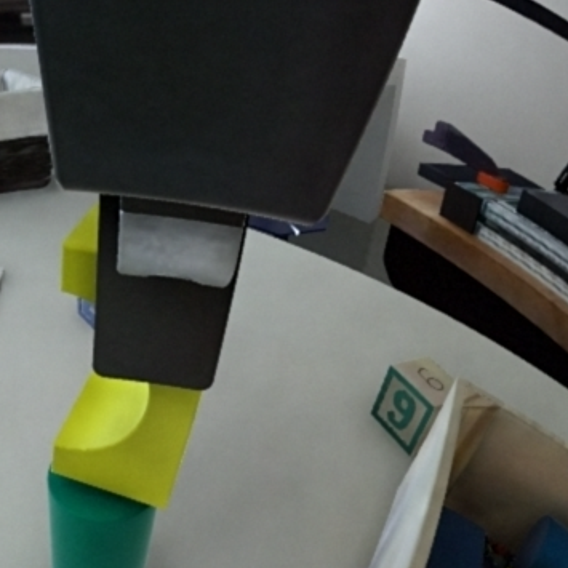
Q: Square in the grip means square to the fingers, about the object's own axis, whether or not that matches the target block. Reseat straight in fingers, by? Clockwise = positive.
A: -12.2°
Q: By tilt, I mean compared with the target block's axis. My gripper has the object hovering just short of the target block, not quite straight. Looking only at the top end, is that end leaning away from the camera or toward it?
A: Toward the camera.
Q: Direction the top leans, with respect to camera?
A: Toward the camera.
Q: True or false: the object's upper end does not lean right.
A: false
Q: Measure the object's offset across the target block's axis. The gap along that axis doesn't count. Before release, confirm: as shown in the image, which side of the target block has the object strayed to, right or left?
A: Right
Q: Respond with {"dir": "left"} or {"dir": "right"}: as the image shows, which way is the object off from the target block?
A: {"dir": "right"}
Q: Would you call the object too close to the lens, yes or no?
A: No
